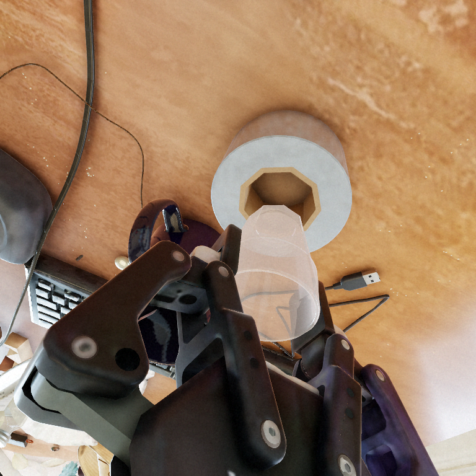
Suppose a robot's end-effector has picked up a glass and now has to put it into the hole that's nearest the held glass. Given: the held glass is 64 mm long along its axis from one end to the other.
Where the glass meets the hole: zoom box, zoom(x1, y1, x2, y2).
zoom(120, 100, 360, 340)
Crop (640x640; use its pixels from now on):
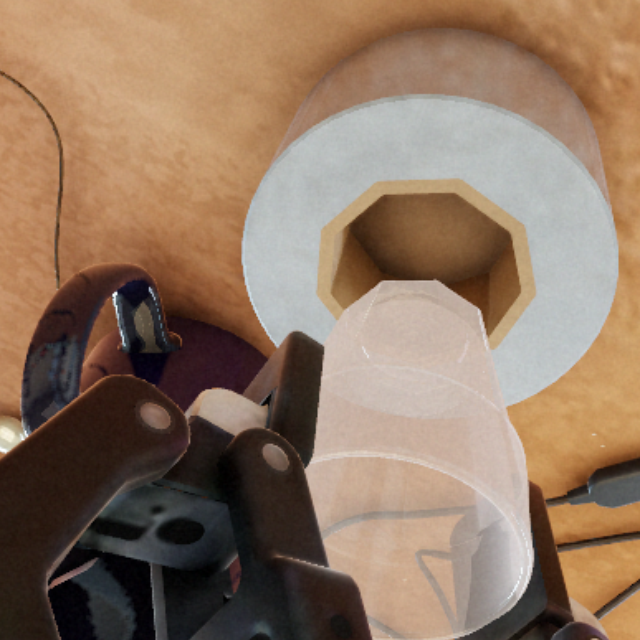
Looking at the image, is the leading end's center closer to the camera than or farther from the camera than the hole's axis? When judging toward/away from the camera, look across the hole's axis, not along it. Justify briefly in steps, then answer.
Leading end at (413, 337), hole at (422, 277)
Gap along the axis ≈ 23.3 mm
Pushed straight in, it lands at (421, 284)
Its miss has a component of 6.7 px farther from the camera
Scale that way ≈ 3.47 px/mm
Offset = 6.7 / 3.47 = 1.9 mm
=> farther
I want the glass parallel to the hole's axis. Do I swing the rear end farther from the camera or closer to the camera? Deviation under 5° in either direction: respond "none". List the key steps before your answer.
Leading end at (413, 337)
50 mm back along its center line: (390, 499)
If it were straight, that would be at (389, 493)
The difference has a component of 5.1 px farther from the camera
At about 3.85 px/mm, that's 5.1 / 3.85 = 1.3 mm
Its rear end leans asin(1.3 / 50) = 1° that way, so its leading end points closer to the camera
=> none
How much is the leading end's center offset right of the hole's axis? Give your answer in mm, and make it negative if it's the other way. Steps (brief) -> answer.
Leading end at (413, 337), hole at (422, 277)
Gap along the axis ≈ 23.3 mm
Pushed straight in, it lands at (421, 284)
Its miss has a component of 0.2 px left
Scale that way ≈ 4.07 px/mm
Offset = 0.2 / 4.07 = 0.0 mm
=> 0.0
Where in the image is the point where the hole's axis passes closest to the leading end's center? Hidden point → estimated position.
(414, 331)
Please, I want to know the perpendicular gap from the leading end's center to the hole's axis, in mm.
1.9 mm
